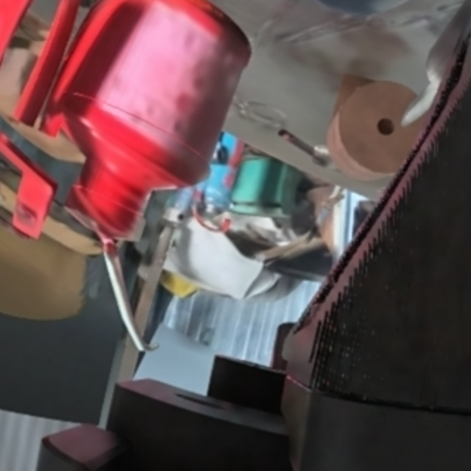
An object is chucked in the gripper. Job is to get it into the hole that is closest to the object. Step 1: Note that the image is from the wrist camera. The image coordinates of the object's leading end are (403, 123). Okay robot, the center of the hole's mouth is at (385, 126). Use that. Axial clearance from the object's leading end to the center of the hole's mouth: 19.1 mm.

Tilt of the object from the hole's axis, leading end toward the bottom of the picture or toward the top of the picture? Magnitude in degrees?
Down, 4.6 deg
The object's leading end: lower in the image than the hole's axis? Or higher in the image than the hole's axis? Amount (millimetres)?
Lower, 0.8 mm
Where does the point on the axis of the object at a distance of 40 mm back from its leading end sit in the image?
(429, 97)
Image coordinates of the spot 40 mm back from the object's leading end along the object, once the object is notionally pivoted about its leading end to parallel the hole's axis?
(427, 106)
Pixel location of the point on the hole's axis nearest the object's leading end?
(394, 120)
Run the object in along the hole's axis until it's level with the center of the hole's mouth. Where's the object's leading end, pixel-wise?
(394, 129)
